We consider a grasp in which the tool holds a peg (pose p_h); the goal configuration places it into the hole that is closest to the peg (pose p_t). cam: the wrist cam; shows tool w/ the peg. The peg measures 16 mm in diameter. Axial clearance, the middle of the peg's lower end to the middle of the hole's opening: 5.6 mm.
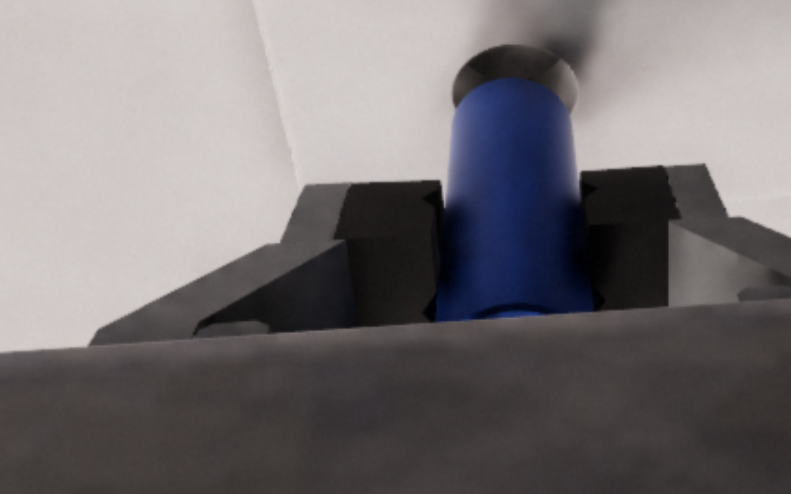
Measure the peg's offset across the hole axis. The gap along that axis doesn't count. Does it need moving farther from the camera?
No.
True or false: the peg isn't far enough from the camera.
False
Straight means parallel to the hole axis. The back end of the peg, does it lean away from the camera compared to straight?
No
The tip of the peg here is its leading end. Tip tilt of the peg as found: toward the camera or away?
As found, the tip is tilted 12.5° away from the camera.
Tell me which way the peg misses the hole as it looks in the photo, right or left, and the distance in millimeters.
Left, 0.8 millimeters
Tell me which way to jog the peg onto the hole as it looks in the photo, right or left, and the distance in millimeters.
Right, 0.8 millimeters
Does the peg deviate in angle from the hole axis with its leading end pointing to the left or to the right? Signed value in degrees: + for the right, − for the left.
1.1
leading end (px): (512, 130)
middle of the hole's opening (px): (515, 94)
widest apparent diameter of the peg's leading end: 121 px
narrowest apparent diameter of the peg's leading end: 105 px
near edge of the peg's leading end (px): (508, 76)
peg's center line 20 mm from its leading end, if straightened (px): (518, 238)
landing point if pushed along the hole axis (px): (510, 103)
